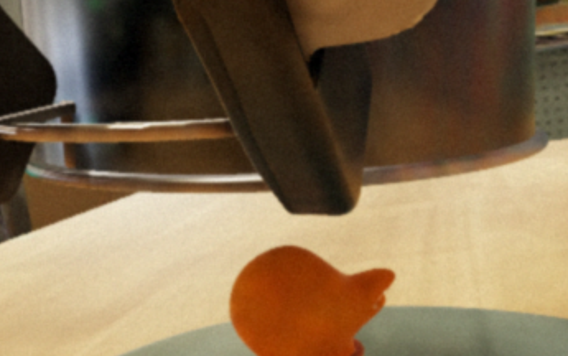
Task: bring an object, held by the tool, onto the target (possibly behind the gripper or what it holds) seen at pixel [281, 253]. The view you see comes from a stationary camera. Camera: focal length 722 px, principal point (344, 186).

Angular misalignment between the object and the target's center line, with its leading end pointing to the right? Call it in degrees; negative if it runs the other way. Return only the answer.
-5
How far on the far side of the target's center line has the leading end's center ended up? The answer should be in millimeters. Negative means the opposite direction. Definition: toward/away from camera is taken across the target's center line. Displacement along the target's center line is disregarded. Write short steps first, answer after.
Leading end at (291, 146), target at (281, 253)
Gap along the axis ≈ 20.5 mm
Pushed straight on, it lands at (307, 248)
Its miss has a component of 0.6 px further from the camera
Scale that way ≈ 1.09 px/mm
Offset = 0.6 / 1.09 = 0.6 mm
=> 0.6
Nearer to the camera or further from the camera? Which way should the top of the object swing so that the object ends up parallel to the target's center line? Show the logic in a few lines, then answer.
If it were straight, the object would be seen about 86° from end-on
It's seen about 83° from end-on
Its top leans 86 - 83 = 3° nearer to the camera, so its leading end points further from the camera
=> further
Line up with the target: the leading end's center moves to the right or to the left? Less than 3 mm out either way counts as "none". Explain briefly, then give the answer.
Leading end at (291, 146), target at (281, 253)
Gap along the axis ≈ 20.5 mm
Pushed straight on, it lands at (307, 248)
Its miss has a component of 26.1 px to the right
Scale that way ≈ 5.1 px/mm
Offset = 26.1 / 5.1 = 5.1 mm
=> left
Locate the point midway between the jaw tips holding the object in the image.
(168, 148)
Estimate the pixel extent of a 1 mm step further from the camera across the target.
1.1
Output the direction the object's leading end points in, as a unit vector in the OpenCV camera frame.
[0.04, 0.98, 0.19]
